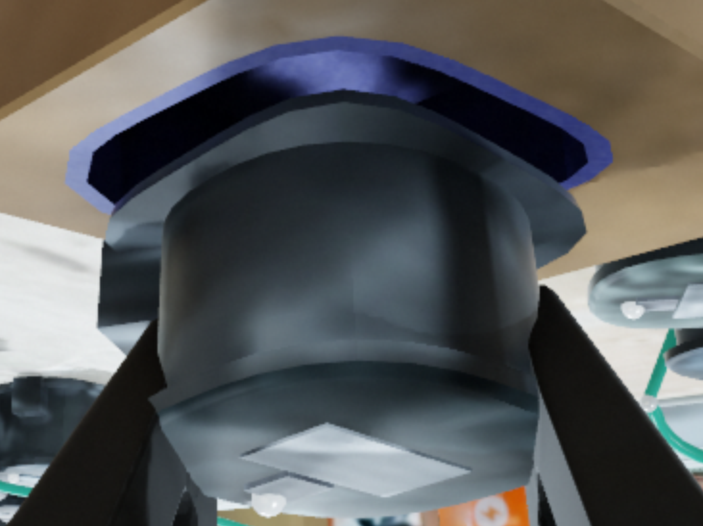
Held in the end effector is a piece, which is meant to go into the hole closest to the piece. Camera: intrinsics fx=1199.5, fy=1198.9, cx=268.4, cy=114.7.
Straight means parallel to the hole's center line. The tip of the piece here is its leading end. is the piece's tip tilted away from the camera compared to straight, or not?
yes
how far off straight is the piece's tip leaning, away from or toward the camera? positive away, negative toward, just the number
+9°
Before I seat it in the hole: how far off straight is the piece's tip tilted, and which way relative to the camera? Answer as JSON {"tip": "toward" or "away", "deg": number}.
{"tip": "away", "deg": 9}
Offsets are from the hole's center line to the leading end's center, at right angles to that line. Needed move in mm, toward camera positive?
4 mm
